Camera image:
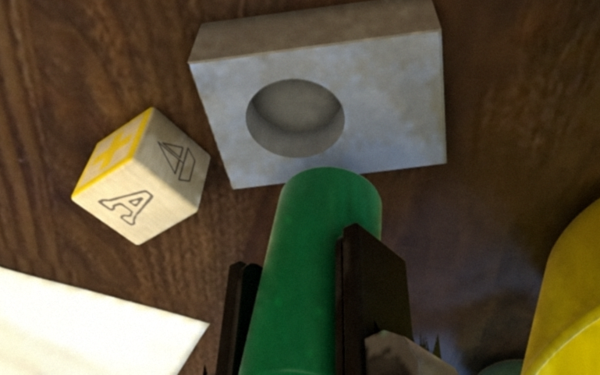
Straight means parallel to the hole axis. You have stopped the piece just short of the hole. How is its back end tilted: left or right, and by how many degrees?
Left, 6°

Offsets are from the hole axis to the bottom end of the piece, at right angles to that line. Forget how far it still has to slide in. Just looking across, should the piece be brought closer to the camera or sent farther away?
closer

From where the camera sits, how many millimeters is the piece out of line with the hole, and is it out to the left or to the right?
11 mm, to the right

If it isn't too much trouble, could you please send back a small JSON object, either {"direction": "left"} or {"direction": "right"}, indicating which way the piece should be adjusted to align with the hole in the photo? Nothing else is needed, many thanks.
{"direction": "left"}

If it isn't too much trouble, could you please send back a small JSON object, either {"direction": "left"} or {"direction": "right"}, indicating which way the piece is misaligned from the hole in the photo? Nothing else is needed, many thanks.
{"direction": "right"}
